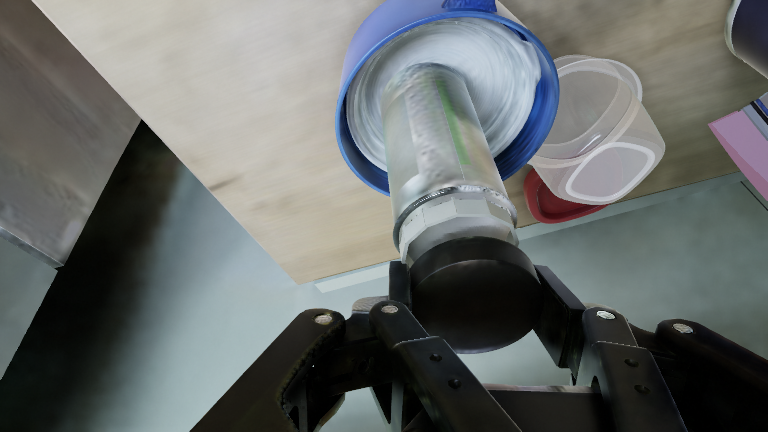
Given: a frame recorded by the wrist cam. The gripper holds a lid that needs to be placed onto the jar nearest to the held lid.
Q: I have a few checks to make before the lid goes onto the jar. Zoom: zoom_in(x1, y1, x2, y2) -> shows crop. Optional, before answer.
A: zoom_in(330, 150, 560, 380)
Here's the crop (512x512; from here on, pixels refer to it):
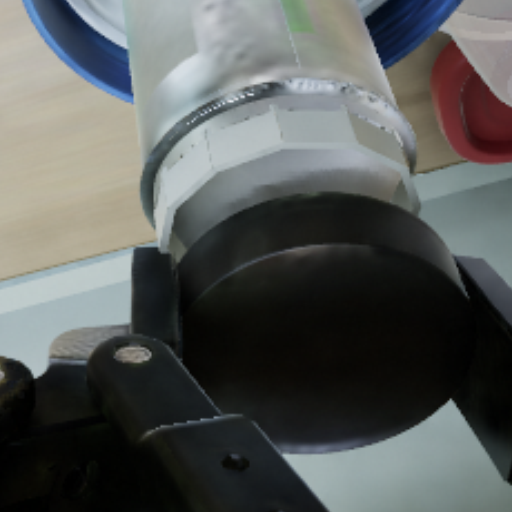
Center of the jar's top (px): [288, 228]
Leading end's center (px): [309, 306]
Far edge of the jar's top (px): [305, 295]
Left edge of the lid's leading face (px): [168, 334]
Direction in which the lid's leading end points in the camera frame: [0.01, -0.58, 0.82]
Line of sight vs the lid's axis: 46°
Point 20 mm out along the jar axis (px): [314, 333]
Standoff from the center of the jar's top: 8.0 mm
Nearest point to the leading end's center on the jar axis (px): [298, 268]
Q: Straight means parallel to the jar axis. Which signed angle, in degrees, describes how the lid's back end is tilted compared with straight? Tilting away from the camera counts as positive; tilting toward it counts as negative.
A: -14°
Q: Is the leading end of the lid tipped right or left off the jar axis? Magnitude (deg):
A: Right, 1°
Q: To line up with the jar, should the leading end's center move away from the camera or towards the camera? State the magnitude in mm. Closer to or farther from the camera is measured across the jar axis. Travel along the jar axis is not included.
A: Towards, 12.3 mm
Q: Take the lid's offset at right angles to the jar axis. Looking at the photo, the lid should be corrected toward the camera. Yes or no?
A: Yes
